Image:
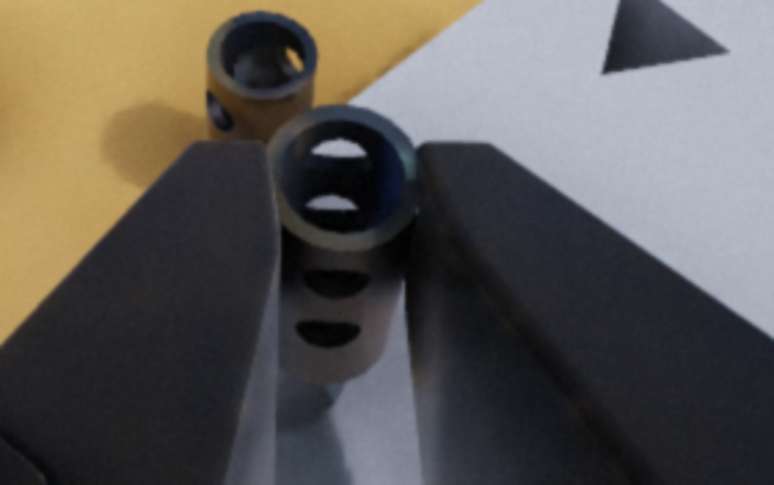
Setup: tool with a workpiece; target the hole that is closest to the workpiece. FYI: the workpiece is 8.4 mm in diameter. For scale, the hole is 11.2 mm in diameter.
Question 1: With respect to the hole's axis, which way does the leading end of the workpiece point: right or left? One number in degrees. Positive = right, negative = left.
-1
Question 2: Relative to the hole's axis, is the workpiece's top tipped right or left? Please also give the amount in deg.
right, 1 degree
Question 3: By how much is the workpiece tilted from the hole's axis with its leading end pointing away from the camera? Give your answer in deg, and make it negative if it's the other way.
7
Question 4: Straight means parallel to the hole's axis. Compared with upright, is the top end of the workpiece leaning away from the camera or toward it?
toward
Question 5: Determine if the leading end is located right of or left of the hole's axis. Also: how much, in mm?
right, 3.4 mm
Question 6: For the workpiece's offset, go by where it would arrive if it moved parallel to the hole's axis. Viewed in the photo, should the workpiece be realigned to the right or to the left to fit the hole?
Left
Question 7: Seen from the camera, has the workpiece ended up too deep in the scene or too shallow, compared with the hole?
Too shallow
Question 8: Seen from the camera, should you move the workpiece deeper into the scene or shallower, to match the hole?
Deeper
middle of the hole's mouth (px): x=262, y=349
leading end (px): x=321, y=318
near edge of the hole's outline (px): x=255, y=432
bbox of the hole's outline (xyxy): [172, 271, 352, 432]
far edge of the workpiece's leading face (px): x=325, y=252
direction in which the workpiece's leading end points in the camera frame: [-0.01, 0.61, 0.80]
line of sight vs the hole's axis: 30 degrees
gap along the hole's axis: 7.4 mm
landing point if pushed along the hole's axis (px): x=315, y=382
